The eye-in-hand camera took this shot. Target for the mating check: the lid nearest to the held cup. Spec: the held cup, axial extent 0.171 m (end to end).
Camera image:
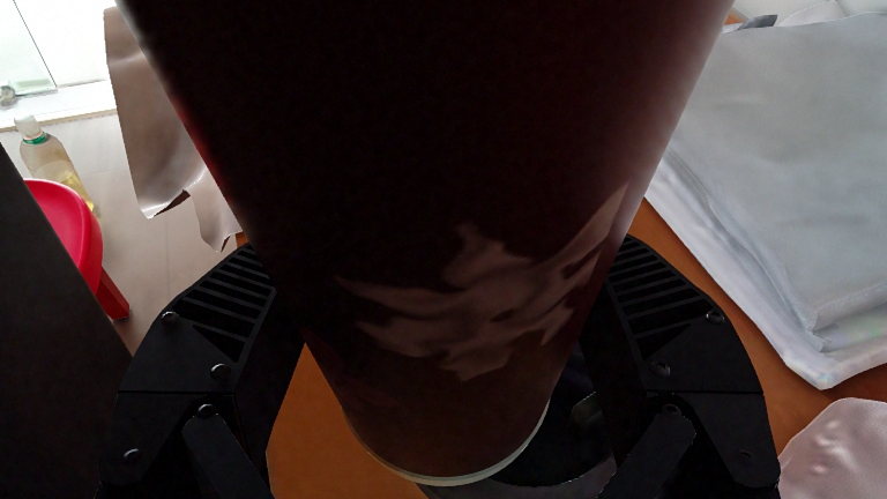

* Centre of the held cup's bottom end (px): x=444, y=385
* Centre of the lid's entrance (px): x=524, y=383
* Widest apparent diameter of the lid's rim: 214 px
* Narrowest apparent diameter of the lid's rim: 182 px
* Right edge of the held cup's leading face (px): x=544, y=395
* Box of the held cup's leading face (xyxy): [345, 300, 544, 486]
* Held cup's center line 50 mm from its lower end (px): x=442, y=306
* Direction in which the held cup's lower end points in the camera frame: [0.02, 0.58, 0.81]
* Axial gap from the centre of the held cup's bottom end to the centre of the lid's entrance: 7 mm
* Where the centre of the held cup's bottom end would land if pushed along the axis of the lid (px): x=444, y=397

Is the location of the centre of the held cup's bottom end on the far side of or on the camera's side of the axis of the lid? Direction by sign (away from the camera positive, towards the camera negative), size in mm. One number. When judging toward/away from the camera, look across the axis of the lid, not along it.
-8

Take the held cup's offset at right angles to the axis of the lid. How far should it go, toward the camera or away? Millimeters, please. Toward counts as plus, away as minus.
-8 mm

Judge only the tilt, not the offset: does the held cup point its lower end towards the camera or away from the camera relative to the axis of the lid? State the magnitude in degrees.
Away, 8°

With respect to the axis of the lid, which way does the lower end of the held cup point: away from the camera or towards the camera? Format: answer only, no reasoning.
Away

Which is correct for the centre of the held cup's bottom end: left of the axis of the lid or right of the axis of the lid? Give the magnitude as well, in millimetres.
Left, 26 mm

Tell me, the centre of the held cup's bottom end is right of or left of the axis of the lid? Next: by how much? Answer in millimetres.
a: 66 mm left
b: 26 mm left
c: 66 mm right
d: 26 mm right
b
